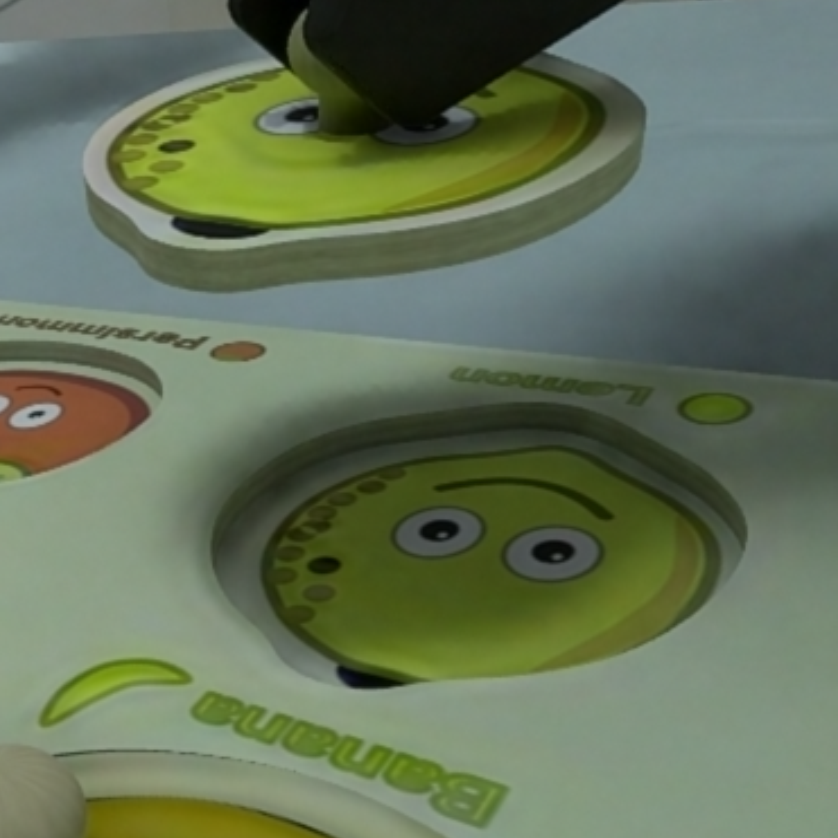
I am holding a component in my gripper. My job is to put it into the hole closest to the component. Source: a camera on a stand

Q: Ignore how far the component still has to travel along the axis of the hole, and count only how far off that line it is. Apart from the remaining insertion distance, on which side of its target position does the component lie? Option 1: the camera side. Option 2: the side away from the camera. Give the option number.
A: 2

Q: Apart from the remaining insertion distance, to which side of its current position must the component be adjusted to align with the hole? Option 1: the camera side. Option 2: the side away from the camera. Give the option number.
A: 1

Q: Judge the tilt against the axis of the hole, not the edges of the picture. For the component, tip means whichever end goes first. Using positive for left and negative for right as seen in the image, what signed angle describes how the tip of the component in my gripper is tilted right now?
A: 4°

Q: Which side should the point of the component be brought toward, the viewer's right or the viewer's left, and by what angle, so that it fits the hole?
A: The viewer's right, 4°

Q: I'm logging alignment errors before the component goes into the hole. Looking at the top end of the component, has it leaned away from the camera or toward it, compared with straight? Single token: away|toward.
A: toward

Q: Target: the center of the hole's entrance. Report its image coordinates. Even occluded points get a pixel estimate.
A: (458, 522)

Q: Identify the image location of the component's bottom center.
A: (348, 162)

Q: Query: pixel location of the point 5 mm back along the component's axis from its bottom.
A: (348, 110)

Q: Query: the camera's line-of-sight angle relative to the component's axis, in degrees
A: 70 deg

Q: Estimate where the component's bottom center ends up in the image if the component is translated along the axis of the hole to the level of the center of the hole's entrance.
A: (372, 505)

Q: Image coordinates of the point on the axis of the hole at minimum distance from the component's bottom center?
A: (445, 162)
